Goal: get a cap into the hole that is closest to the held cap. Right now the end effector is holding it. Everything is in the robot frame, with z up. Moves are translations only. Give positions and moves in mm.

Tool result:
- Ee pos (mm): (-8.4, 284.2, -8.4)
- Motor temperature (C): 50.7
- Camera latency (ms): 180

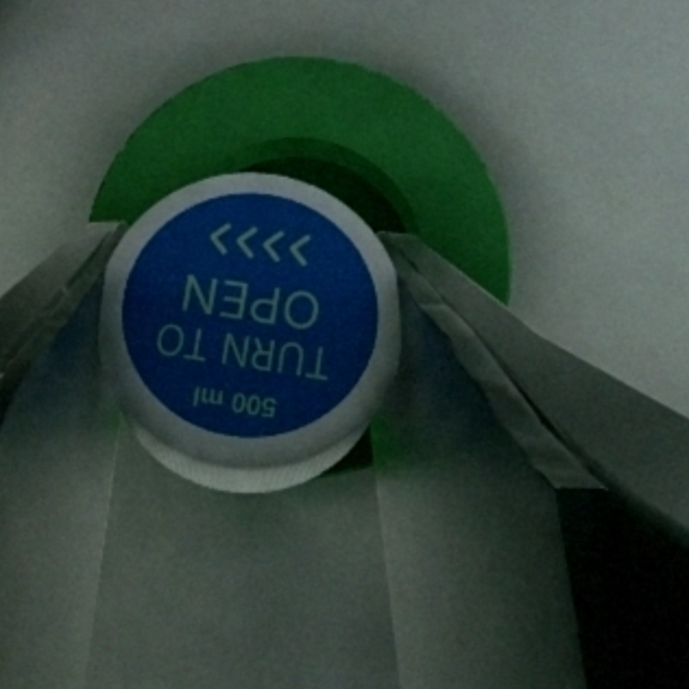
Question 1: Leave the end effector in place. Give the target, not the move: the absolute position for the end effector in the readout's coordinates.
(-8.4, 284.2, -8.4)
